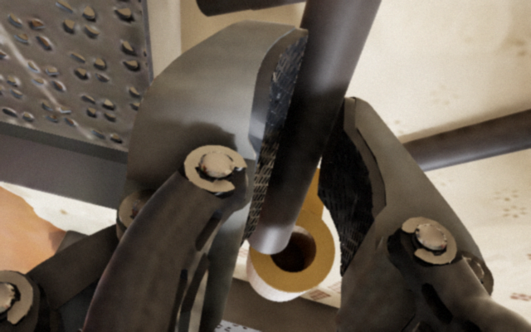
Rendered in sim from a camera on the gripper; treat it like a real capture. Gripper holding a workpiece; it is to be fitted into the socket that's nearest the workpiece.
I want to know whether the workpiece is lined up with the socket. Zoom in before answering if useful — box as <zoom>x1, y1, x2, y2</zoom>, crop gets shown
<zoom>170, 130, 370, 330</zoom>
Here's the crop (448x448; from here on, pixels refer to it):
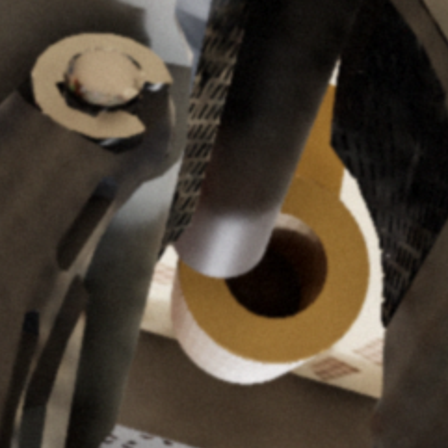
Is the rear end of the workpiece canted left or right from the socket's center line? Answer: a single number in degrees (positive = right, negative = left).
+7
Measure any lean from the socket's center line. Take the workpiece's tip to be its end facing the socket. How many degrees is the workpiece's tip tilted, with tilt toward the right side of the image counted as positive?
-7°
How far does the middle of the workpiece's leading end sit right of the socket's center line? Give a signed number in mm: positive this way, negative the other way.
-9.0
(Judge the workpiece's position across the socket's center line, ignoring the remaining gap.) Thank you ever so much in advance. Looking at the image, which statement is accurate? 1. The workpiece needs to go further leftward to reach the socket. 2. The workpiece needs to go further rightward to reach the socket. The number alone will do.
2
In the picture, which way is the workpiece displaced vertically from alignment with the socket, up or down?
Up
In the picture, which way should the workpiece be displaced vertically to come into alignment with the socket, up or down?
Down
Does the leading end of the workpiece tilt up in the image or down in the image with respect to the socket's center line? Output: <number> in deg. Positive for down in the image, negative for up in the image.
+22
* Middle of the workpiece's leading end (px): [217, 236]
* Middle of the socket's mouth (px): [275, 264]
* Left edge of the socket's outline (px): [222, 264]
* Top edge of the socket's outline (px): [274, 212]
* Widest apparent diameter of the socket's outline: 107 px
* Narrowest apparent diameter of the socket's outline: 103 px
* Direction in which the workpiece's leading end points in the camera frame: [-0.17, 0.65, 0.74]
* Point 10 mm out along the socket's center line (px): [283, 253]
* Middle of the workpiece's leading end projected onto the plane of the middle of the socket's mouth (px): [213, 246]
